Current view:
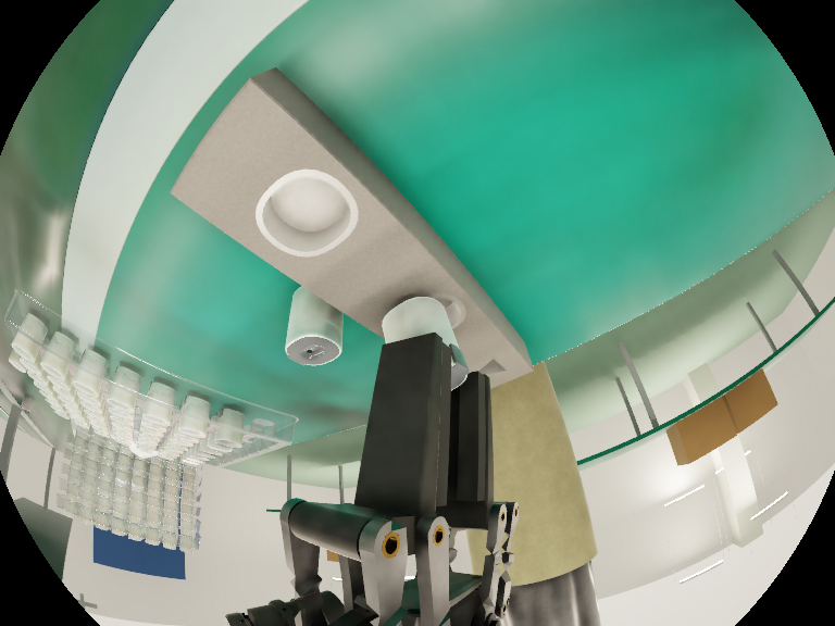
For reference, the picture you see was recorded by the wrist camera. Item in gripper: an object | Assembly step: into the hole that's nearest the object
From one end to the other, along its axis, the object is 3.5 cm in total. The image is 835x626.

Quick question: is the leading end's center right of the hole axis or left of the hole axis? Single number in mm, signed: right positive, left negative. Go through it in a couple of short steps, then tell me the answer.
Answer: Leading end at [414, 319], hole at [429, 318]
Gap along the axis ≈ 4.5 mm
Pushed straight in, it lands at [413, 312]
Its miss has a component of 15.0 px left
Scale that way ≈ 2.07 px/mm
Offset = 15.0 / 2.07 = 7.2 mm
Answer: -7.2
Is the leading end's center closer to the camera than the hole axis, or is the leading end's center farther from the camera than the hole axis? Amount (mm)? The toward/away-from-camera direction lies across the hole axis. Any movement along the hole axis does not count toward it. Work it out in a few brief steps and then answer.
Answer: Leading end at [414, 319], hole at [429, 318]
Gap along the axis ≈ 4.5 mm
Pushed straight in, it lands at [413, 312]
Its miss has a component of 8.5 px closer to the camera
Scale that way ≈ 1.27 px/mm
Offset = 8.5 / 1.27 = 6.7 mm
Answer: 6.7 mm closer
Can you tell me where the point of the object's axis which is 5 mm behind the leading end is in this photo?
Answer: [416, 327]
